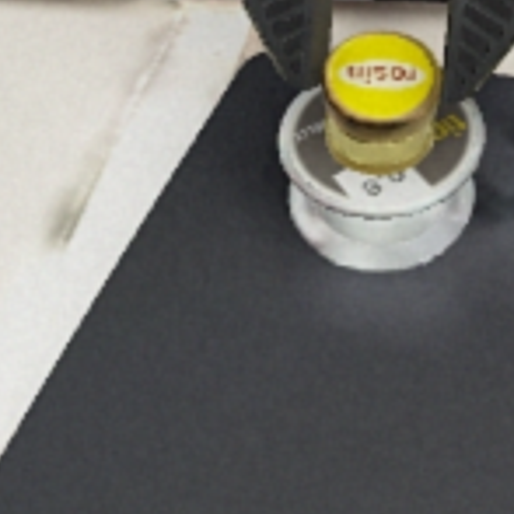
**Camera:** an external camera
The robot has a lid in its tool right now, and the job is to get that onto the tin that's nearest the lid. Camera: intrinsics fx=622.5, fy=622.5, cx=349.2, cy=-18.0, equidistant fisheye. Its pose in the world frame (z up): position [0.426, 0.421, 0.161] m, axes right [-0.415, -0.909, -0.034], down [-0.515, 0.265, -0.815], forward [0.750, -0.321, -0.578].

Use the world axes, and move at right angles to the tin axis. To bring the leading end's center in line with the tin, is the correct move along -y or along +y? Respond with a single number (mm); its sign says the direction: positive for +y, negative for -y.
0

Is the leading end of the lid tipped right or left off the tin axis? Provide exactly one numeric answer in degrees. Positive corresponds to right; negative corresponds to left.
0.0

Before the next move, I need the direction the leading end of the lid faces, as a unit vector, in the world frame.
[0.16, -0.08, -0.98]

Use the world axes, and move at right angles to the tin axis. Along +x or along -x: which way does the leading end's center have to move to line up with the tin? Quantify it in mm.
1 mm +x

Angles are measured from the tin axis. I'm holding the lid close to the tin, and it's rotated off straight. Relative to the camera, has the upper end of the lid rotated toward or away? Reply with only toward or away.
toward

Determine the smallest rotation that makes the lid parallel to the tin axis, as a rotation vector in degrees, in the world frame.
[5, 9, 0]

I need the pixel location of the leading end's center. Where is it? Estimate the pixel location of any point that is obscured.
[381, 92]

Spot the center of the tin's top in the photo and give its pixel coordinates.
[379, 106]

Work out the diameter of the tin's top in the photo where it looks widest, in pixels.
102

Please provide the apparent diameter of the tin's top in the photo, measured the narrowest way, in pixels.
74

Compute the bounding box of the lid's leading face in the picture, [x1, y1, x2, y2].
[323, 46, 440, 142]

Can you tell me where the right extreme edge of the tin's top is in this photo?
[431, 105]

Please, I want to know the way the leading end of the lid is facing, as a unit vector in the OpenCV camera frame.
[0.04, 0.70, 0.72]

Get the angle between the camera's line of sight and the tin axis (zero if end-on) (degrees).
43.2

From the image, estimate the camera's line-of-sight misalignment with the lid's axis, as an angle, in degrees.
34.0

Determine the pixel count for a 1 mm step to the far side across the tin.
2.8

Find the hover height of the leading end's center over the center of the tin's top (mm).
6

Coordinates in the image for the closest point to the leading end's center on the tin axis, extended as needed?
[379, 90]

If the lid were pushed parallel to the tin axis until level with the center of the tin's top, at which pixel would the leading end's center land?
[381, 107]

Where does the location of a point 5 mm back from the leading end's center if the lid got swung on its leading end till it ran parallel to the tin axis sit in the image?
[381, 78]
